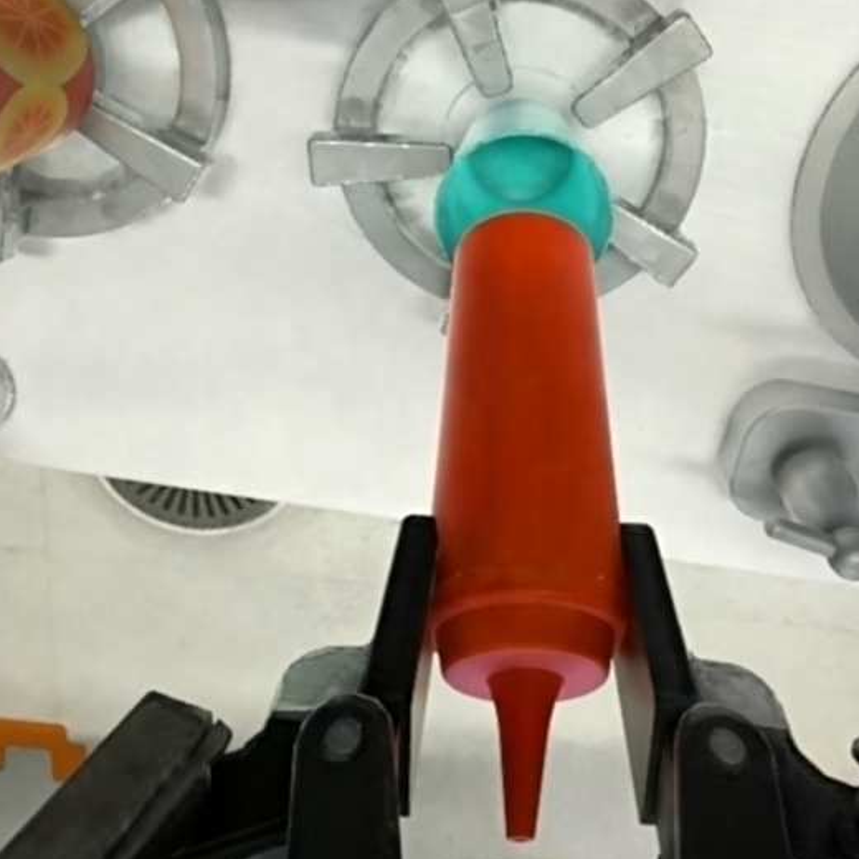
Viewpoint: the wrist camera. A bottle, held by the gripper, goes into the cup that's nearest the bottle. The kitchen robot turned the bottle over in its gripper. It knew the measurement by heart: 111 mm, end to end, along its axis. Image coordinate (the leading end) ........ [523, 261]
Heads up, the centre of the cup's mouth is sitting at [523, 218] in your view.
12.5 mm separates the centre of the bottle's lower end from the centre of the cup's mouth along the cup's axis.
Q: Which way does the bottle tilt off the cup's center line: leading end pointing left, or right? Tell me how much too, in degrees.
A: Right, 2°

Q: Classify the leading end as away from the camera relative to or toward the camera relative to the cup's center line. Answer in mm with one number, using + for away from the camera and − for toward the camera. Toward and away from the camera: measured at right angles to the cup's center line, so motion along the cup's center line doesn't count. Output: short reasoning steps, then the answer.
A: Leading end at [523, 261], cup at [523, 218]
Gap along the axis ≈ 12.5 mm
Pushed straight in, it lands at [522, 241]
Its miss has a component of 23.3 px away from the camera
Scale that way ≈ 3.51 px/mm
Offset = 23.3 / 3.51 = 6.6 mm
Answer: 6.6

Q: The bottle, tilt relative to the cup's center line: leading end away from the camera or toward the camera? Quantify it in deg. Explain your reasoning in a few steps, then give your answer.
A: If it were straight, the bottle would be seen about 24° from end-on
It's seen about 46° from end-on
Its tail end leans 46 - 24 = 22° away from the camera, so its leading end points toward the camera
Answer: Toward, 22°

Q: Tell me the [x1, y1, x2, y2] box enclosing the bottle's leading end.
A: [454, 210, 592, 306]

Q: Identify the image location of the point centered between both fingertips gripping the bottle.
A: [524, 559]

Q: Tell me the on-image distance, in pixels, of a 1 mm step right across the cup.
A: 3.8

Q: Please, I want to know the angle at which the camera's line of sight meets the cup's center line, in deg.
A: 21°

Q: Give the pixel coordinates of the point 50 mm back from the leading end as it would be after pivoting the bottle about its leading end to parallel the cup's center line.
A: [529, 370]
